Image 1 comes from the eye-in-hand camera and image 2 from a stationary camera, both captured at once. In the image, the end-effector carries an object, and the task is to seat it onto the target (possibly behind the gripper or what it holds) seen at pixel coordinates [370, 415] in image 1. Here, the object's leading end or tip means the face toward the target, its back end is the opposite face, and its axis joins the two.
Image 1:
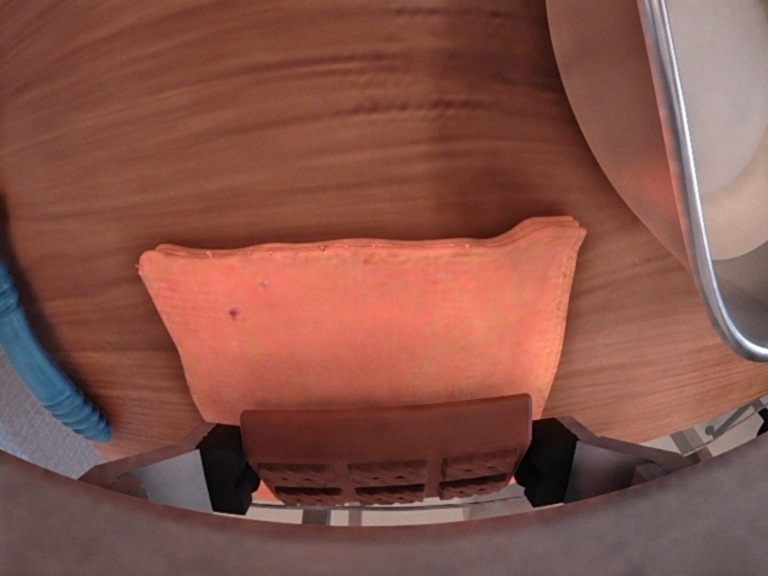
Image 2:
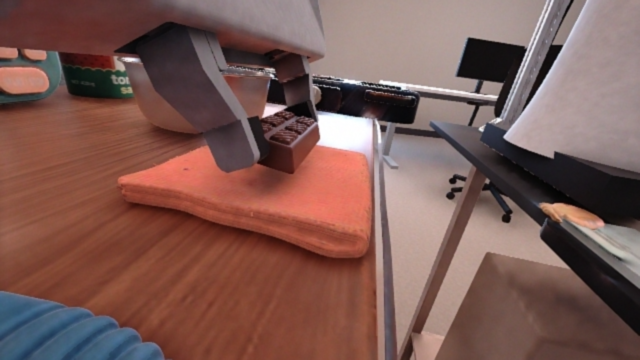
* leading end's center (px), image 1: (388, 444)
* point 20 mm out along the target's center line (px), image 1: (370, 477)
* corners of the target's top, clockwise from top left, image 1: (130, 255), (590, 224), (515, 489), (250, 501)
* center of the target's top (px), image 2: (277, 164)
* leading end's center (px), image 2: (280, 144)
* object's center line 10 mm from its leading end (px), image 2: (283, 127)
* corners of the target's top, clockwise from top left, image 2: (110, 181), (235, 130), (371, 154), (370, 237)
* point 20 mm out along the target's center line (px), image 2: (279, 129)
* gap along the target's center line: 10.3 mm
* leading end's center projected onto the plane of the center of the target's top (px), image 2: (279, 161)
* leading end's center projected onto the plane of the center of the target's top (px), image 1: (386, 414)

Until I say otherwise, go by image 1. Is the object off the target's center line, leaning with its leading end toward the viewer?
yes

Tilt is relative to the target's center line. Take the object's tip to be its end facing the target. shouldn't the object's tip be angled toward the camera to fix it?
no

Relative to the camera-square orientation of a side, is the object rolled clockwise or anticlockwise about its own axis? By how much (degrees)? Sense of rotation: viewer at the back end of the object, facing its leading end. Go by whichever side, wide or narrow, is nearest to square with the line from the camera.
anticlockwise, 1.5°

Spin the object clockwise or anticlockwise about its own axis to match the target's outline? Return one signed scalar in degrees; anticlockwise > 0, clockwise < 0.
-0.3

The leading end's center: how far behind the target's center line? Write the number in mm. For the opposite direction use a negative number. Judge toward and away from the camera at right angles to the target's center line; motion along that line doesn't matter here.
-0.5

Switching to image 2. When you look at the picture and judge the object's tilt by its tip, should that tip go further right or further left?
The tip should go further right.

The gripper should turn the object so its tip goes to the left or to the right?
So the tip goes to the right.
